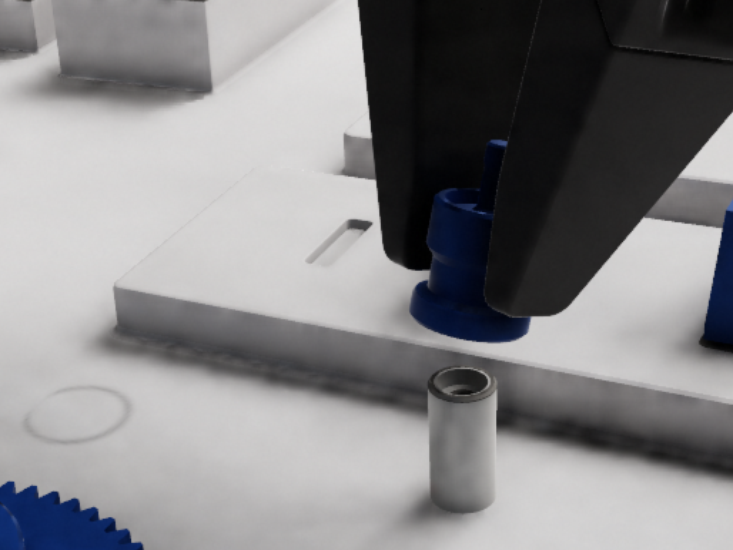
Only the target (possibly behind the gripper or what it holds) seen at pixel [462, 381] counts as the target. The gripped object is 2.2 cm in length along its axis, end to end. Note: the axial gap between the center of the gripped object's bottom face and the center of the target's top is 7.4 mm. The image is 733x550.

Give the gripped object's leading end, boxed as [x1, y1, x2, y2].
[408, 302, 527, 344]
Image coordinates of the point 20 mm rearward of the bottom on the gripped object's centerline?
(499, 162)
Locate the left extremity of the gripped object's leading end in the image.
(408, 313)
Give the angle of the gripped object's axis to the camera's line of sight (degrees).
72 degrees
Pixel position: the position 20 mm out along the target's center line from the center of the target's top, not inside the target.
(460, 234)
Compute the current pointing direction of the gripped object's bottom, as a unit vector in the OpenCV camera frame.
[-0.12, 0.93, 0.36]
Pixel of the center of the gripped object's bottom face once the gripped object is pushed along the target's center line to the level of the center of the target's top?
(468, 374)
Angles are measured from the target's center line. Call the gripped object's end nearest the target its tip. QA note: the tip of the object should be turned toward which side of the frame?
Right
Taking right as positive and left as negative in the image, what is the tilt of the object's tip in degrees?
-11°
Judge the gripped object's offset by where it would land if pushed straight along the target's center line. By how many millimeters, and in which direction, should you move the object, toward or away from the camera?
1.5 mm toward the camera
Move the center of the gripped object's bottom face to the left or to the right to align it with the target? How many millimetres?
Left, 0.7 mm
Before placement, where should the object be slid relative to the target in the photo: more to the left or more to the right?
It should be slid more to the left.
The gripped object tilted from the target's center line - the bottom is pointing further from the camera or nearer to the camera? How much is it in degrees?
Nearer, 11 degrees
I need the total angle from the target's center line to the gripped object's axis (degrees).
15 degrees
